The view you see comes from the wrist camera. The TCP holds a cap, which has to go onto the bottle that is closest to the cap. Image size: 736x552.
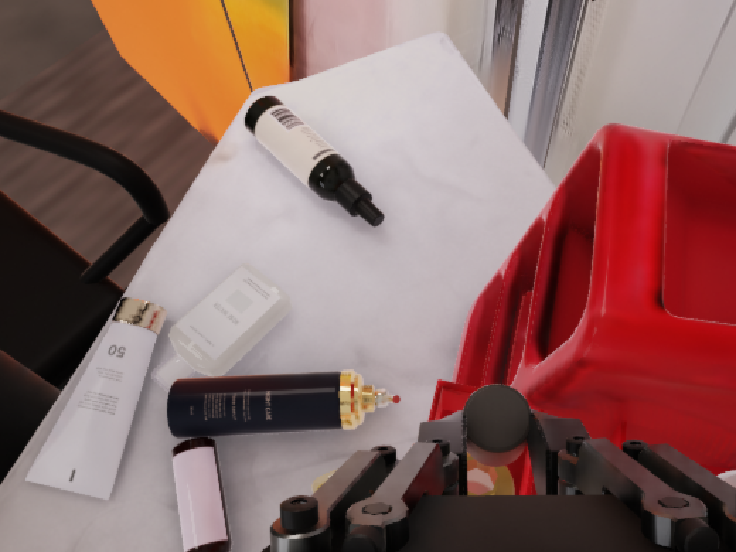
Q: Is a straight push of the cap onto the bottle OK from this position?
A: No. Swing the cap's upper end 2.5 deg to the right, pivoting on its leading end. Shift the cap 4 mm to the left and 6 mm toward the bottom of the picture. Then push it straight on.
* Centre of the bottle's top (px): (478, 476)
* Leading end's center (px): (494, 434)
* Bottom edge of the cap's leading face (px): (495, 467)
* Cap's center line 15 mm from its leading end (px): (496, 423)
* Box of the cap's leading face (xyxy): [462, 403, 527, 467]

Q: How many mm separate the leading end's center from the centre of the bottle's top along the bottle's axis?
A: Hard to tell when looking along the axis: probably 29 to 57 mm. A look from the side would settle it.
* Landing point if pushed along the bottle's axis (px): (487, 460)
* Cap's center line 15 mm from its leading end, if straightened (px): (498, 422)
